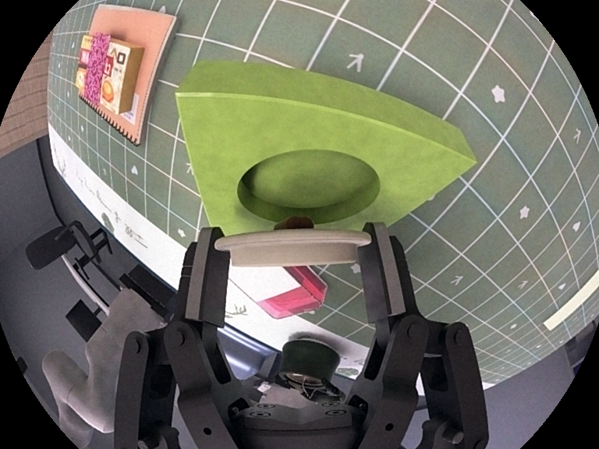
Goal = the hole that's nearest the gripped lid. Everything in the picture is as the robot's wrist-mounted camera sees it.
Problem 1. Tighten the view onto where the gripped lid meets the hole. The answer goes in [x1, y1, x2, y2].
[90, 0, 450, 360]
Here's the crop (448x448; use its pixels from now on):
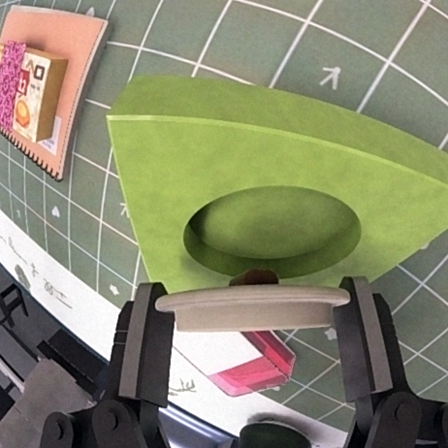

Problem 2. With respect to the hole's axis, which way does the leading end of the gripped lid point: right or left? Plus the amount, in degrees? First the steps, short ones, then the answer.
Leading end at [251, 273]
10 mm back along its center line: [253, 304]
If it were straight, that would be at [252, 303]
The difference has a component of 0.4 px right
At about 3.19 px/mm, that's 0.4 / 3.19 = 0.1 mm
Its rear end leans asin(0.1 / 10) = 1° that way, so its leading end points left
=> 1° left

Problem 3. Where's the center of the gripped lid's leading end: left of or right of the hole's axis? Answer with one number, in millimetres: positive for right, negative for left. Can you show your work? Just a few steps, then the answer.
Leading end at [251, 273], hole at [273, 245]
Gap along the axis ≈ 11.9 mm
Pushed straight in, it lands at [251, 241]
Its miss has a component of 21.7 px left
Scale that way ≈ 2.88 px/mm
Offset = 21.7 / 2.88 = 7.5 mm
=> -7.5

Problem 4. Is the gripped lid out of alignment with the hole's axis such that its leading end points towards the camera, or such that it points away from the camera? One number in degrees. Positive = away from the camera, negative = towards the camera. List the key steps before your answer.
If it were straight, the gripped lid would be seen about 66° from end-on
It's seen about 78° from end-on
Its rear end leans 78 - 66 = 12° away from the camera, so its leading end points towards the camera
=> -12

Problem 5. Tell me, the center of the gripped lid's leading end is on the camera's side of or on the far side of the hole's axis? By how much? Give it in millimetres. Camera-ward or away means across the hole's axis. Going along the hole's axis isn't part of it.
3.5 mm to the camera's side

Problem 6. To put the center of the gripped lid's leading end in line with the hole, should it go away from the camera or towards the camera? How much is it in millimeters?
3.5 mm away

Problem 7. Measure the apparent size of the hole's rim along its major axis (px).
178

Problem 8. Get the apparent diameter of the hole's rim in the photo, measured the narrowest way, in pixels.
93

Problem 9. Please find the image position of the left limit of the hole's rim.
[186, 249]

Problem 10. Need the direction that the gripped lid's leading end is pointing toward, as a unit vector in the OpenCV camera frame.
[-0.04, -0.98, 0.18]

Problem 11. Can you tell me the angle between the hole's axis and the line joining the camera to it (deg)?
60
